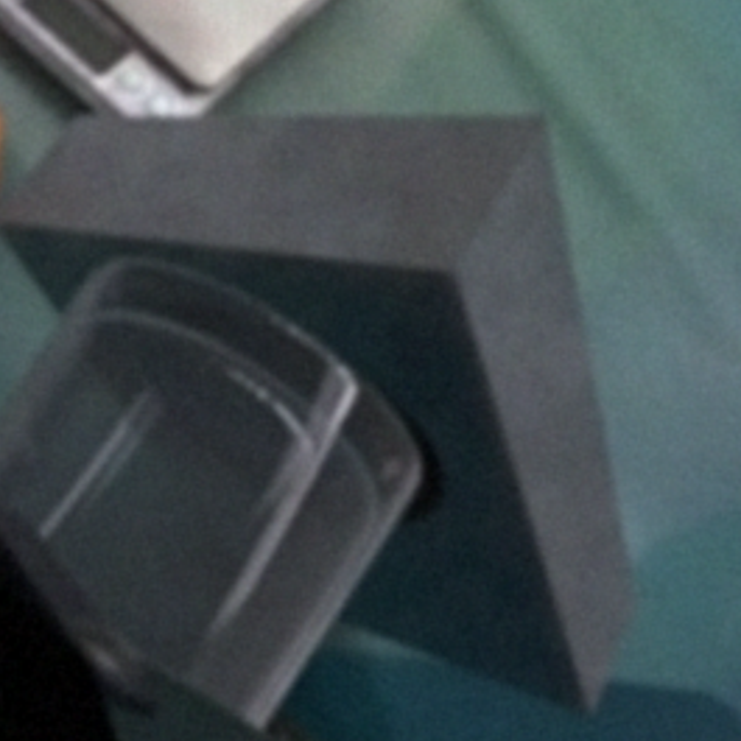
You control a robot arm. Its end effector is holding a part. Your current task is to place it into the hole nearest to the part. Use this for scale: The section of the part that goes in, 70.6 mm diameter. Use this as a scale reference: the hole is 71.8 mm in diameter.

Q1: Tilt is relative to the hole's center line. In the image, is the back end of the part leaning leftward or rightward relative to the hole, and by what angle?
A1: Leftward, 2°
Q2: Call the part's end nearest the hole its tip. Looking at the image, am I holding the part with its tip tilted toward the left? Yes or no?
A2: No
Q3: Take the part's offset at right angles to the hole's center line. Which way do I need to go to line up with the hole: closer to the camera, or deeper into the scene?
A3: Deeper into the scene.
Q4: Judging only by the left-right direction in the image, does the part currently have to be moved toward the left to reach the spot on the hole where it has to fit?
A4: No
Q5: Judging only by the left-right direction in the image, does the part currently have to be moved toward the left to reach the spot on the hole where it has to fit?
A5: No
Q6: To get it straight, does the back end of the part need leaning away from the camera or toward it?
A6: Toward the camera
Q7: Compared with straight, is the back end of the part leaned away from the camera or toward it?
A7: Away from the camera
